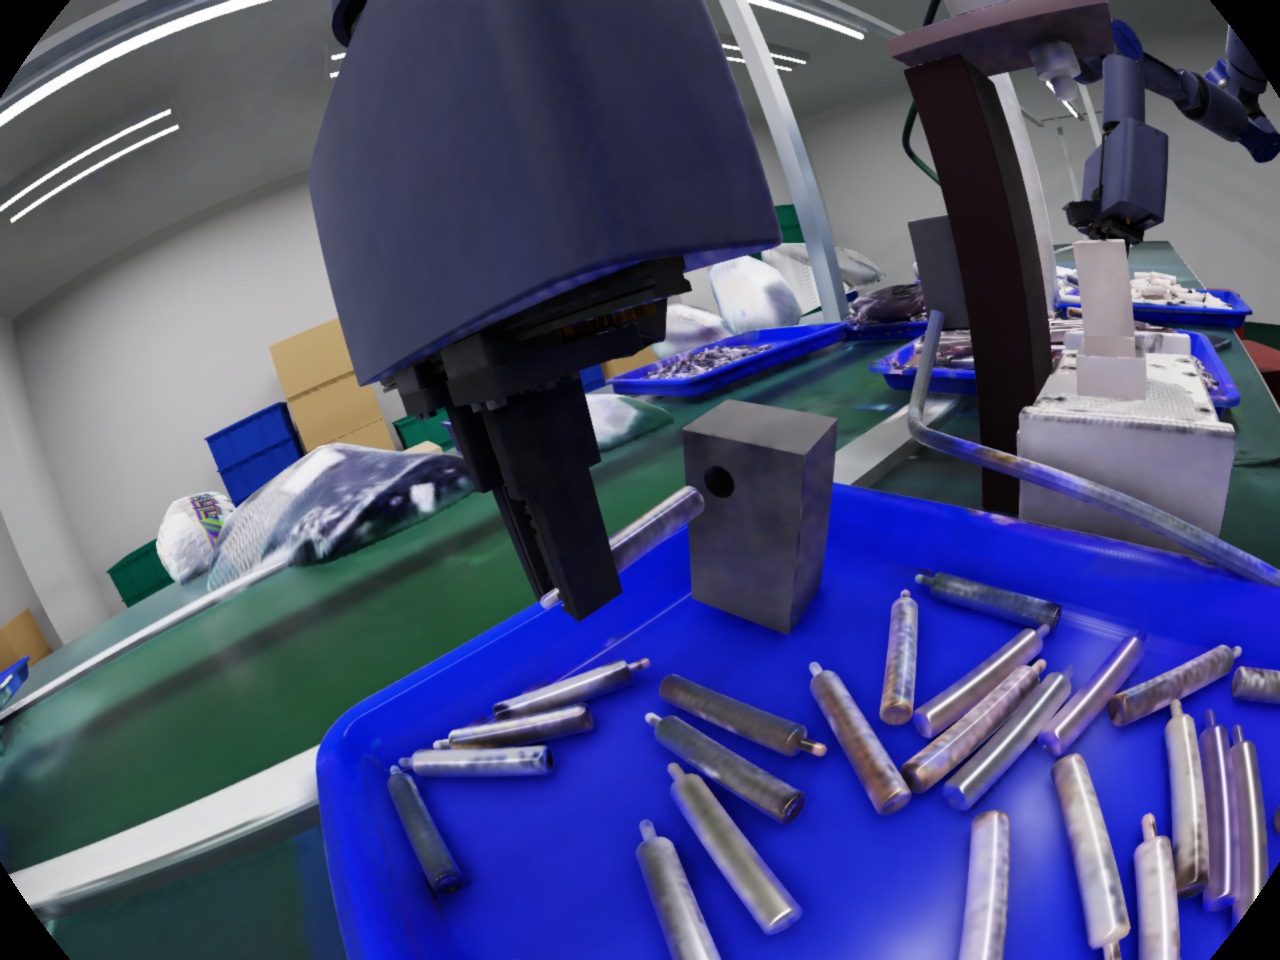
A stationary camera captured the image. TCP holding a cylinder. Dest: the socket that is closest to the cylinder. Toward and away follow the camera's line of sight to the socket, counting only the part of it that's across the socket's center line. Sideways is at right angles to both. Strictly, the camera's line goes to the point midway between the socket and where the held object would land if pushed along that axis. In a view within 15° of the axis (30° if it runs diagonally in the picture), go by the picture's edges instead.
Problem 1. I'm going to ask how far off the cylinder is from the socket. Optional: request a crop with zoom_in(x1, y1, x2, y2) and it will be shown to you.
zoom_in(590, 400, 740, 550)
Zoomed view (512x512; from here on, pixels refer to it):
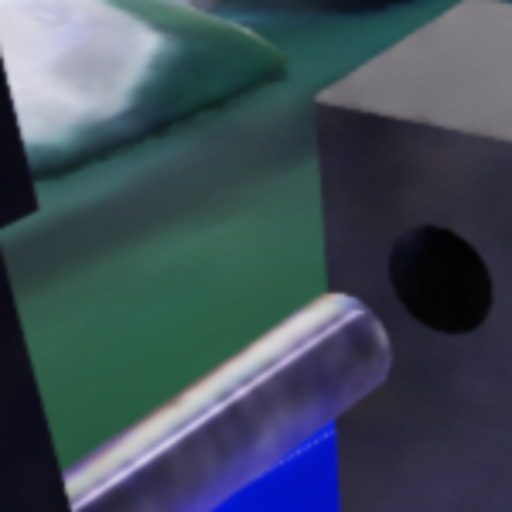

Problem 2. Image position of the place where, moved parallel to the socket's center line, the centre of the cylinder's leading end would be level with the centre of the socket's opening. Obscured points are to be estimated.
(423, 278)

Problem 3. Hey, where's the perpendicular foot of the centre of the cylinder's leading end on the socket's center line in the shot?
(369, 341)

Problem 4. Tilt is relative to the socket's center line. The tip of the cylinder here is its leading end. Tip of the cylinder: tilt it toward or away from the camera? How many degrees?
Away, 6°

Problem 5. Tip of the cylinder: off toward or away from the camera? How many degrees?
Toward, 6°

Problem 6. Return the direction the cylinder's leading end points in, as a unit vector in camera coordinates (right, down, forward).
[0.69, -0.43, 0.58]

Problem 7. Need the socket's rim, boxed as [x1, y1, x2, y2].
[389, 224, 492, 334]

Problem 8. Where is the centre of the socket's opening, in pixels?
(440, 280)

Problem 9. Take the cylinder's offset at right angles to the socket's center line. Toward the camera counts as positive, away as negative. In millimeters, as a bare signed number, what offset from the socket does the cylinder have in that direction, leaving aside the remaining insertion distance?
-1.6

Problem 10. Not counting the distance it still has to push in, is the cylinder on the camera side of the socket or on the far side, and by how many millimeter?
On the far side, 1.6 mm.

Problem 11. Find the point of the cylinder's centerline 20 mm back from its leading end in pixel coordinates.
(217, 435)

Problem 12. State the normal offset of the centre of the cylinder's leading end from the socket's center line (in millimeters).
2.1
